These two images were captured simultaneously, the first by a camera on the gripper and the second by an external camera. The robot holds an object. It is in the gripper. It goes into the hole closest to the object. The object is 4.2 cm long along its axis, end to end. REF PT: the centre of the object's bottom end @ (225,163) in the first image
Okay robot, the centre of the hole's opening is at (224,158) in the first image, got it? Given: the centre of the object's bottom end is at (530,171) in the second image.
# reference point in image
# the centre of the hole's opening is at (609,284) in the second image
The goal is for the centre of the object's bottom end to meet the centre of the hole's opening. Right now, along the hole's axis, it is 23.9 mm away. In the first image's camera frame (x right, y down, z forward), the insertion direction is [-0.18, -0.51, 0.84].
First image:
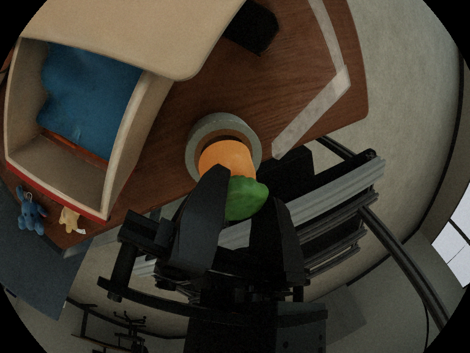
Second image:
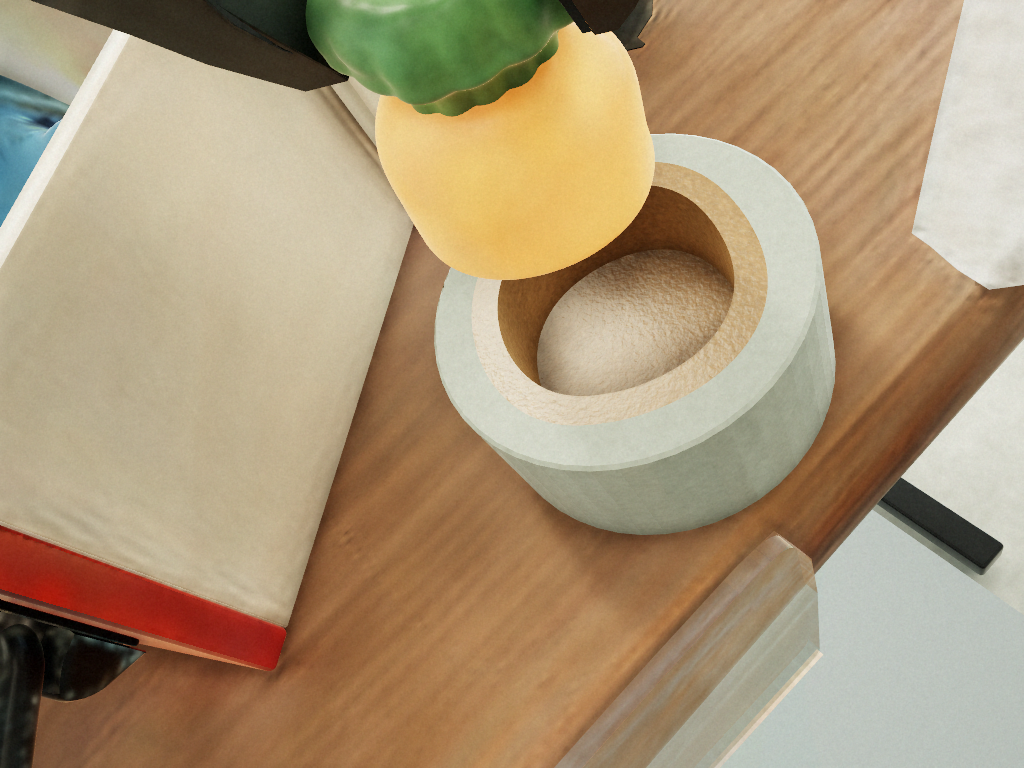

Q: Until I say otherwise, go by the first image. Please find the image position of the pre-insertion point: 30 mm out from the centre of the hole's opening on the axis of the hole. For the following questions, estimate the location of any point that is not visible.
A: (230,176)

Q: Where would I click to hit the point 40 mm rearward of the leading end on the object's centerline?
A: (239,205)

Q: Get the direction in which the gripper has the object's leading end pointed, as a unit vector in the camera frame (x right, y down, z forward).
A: [-0.23, -0.62, 0.75]

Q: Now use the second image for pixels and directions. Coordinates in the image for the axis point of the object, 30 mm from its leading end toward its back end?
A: (463,20)

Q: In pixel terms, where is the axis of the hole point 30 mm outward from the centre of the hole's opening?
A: (547,165)

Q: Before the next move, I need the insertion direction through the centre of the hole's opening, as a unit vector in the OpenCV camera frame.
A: [0.38, 0.46, 0.80]

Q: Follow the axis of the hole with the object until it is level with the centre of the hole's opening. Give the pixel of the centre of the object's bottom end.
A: (580,262)

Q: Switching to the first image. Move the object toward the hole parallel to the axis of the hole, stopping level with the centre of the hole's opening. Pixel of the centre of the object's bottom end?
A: (221,150)

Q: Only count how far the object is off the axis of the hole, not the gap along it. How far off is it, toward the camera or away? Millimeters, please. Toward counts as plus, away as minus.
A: +7.9 mm

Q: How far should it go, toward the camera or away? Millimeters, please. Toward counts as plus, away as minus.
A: -7.9 mm

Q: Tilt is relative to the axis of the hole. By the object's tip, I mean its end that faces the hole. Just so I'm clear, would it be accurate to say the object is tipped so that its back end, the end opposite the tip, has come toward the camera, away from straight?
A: No

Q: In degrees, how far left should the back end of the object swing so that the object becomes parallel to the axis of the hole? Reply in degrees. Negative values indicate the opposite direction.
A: 1

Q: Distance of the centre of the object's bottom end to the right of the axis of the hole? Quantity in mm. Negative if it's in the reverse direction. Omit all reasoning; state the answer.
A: -0.5

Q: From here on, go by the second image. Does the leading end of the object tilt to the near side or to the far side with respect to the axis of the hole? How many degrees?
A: far side, 8 degrees

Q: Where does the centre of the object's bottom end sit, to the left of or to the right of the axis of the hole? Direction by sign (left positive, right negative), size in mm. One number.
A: 2.5

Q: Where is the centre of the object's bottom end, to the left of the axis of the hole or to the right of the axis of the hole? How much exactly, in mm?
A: left, 2.5 mm
